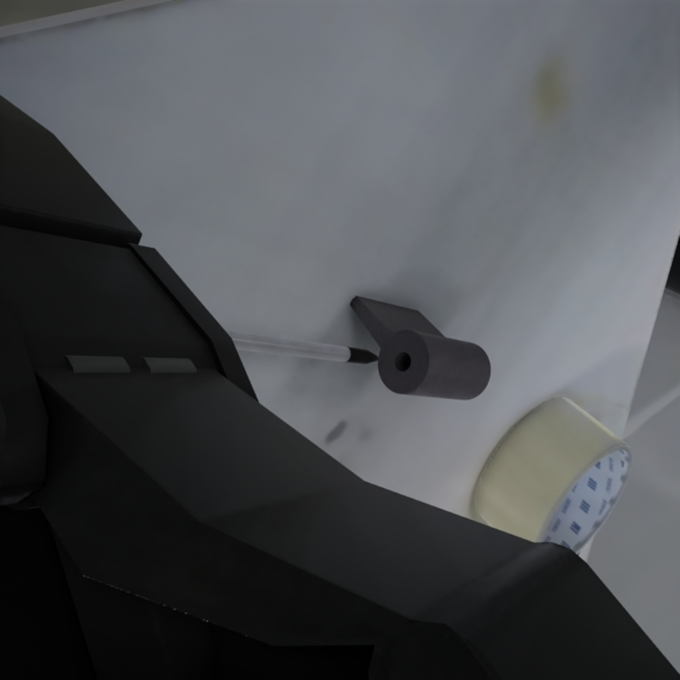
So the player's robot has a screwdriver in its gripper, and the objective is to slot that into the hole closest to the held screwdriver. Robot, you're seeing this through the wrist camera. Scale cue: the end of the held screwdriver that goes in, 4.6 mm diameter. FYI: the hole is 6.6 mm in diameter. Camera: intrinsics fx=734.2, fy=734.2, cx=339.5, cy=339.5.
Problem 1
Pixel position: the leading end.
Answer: (376, 358)
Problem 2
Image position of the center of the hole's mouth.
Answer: (402, 361)
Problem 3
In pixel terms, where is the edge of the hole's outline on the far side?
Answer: (394, 360)
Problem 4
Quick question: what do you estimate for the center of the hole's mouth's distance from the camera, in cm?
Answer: 24.5 cm
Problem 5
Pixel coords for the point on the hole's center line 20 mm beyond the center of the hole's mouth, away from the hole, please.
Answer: (364, 356)
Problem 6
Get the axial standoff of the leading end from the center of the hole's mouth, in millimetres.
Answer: 21.4
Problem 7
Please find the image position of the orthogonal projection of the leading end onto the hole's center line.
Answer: (361, 355)
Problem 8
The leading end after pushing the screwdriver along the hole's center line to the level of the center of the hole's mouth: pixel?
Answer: (417, 364)
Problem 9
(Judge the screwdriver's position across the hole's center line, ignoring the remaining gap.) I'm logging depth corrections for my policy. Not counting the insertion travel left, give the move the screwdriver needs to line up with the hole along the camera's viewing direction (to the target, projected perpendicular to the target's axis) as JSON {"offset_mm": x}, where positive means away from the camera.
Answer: {"offset_mm": 6.0}
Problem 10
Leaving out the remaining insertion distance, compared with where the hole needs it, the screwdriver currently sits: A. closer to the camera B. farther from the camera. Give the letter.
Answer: A
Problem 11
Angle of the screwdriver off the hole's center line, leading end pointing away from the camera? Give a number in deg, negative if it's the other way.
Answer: 1
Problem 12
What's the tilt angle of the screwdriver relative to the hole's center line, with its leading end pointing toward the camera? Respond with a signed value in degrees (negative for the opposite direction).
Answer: -1
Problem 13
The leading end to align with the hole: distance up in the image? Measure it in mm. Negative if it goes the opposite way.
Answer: 0.1
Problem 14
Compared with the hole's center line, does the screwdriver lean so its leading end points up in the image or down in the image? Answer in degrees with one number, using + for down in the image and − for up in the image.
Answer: -1
